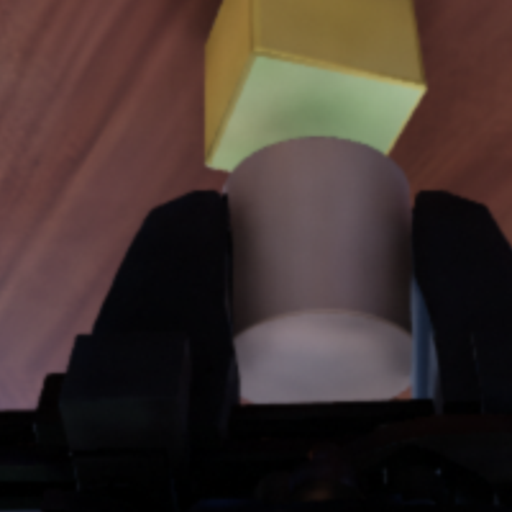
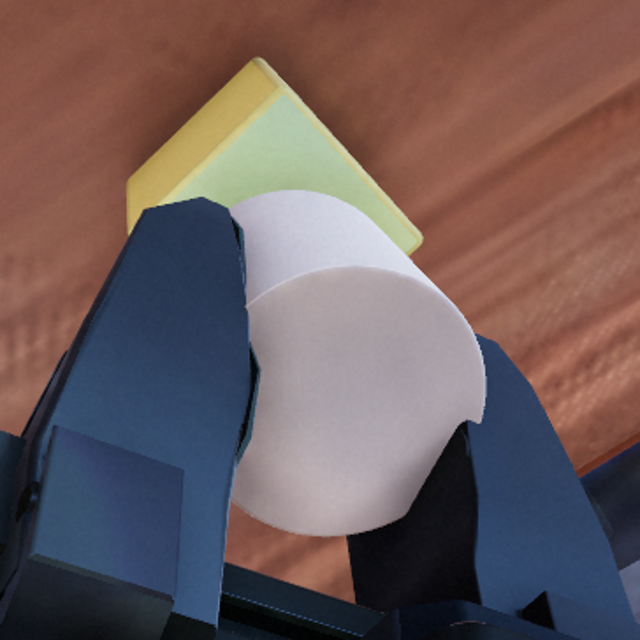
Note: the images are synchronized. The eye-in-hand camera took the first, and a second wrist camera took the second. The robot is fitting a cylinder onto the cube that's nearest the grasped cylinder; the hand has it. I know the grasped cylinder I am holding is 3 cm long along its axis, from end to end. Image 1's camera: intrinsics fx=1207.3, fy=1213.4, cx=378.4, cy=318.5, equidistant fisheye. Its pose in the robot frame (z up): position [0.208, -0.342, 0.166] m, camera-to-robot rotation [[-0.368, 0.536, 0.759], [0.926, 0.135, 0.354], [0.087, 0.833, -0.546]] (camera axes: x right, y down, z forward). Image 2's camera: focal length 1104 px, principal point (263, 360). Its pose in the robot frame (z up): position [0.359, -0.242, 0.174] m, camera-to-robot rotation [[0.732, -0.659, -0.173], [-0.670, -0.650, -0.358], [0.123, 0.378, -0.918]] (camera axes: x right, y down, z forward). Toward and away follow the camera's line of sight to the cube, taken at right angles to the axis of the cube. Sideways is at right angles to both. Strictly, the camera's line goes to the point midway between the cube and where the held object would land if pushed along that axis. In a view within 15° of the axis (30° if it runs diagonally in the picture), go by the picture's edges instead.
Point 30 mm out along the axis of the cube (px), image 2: (315, 314)
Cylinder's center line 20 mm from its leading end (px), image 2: (321, 368)
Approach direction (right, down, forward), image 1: [-0.09, -0.83, 0.55]
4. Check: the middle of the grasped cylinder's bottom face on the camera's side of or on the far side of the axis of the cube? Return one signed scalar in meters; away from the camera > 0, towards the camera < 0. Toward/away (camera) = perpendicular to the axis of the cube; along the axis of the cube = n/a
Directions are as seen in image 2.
0.003
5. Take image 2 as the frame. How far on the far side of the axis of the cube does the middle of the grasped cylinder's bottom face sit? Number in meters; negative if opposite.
0.003
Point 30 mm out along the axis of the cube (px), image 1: (323, 277)
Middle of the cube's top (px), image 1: (312, 129)
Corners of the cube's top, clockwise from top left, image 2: (121, 235), (284, 79), (429, 241), (273, 381)
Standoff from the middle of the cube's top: 0.017 m
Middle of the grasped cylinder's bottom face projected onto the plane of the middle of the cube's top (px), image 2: (268, 263)
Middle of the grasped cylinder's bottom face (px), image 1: (316, 196)
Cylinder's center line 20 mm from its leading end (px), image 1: (319, 306)
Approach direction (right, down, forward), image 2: [-0.12, -0.38, 0.92]
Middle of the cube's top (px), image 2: (278, 238)
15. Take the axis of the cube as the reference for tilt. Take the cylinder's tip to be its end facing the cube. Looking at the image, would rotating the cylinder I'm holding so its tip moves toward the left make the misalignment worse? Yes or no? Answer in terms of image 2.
Yes
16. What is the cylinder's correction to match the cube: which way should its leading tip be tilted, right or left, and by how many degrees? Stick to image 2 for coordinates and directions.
Right, 2 degrees
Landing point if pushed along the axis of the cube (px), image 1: (310, 113)
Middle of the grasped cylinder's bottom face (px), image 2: (287, 306)
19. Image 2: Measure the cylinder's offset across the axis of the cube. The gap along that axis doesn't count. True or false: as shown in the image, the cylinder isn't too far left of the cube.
False
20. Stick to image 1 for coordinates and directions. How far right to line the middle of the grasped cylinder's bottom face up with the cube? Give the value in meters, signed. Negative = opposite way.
0.000
